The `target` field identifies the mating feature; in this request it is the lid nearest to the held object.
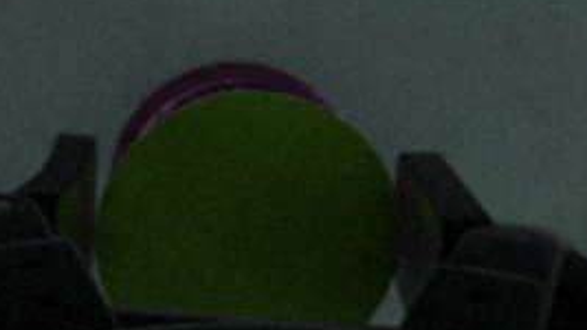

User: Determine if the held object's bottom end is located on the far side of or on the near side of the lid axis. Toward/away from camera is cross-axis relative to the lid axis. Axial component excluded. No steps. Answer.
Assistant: near side
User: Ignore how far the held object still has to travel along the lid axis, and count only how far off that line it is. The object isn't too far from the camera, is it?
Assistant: No, it isn't.
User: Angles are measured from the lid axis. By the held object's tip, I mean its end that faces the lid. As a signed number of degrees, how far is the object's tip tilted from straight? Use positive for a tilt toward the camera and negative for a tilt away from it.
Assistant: -3.7°
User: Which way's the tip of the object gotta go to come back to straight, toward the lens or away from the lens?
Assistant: Toward
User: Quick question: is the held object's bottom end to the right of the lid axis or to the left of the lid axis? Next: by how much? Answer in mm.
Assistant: right, 0.9 mm
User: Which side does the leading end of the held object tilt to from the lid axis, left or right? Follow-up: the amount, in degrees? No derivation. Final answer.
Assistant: right, 0.8°
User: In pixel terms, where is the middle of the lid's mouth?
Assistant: (232, 180)
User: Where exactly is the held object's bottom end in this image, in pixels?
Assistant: (237, 177)
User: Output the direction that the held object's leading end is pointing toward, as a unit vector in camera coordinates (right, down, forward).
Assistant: [0.04, -0.10, 0.99]
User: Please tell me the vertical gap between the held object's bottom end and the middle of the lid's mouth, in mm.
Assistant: 7.7 mm
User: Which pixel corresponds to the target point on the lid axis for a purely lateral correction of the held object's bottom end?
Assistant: (233, 191)
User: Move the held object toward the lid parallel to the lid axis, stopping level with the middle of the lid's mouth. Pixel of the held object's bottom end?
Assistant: (236, 167)
